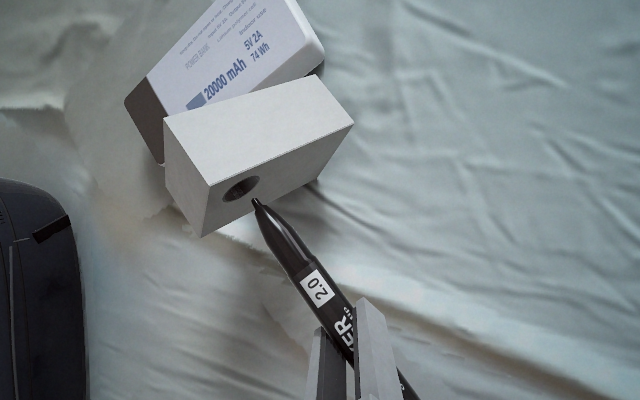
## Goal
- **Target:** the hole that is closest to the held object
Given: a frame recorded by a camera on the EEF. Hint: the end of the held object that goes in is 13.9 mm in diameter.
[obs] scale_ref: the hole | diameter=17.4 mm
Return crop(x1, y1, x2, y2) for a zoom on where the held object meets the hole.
crop(180, 160, 320, 300)
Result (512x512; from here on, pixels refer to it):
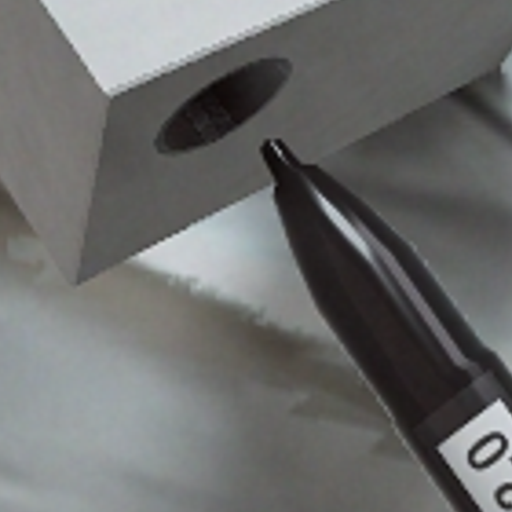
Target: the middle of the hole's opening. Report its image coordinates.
(225, 107)
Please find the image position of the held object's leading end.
(264, 138)
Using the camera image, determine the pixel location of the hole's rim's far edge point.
(238, 125)
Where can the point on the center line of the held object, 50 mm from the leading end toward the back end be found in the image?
(505, 473)
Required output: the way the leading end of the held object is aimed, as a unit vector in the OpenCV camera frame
[-0.60, -0.78, 0.18]
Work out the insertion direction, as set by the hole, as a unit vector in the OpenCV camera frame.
[-0.59, -0.79, 0.18]
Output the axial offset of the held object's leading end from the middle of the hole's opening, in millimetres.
6.3 mm
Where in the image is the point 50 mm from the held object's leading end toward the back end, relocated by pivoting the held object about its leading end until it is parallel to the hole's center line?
(501, 476)
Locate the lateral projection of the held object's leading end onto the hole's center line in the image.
(252, 147)
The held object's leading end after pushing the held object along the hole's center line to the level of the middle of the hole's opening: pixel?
(236, 98)
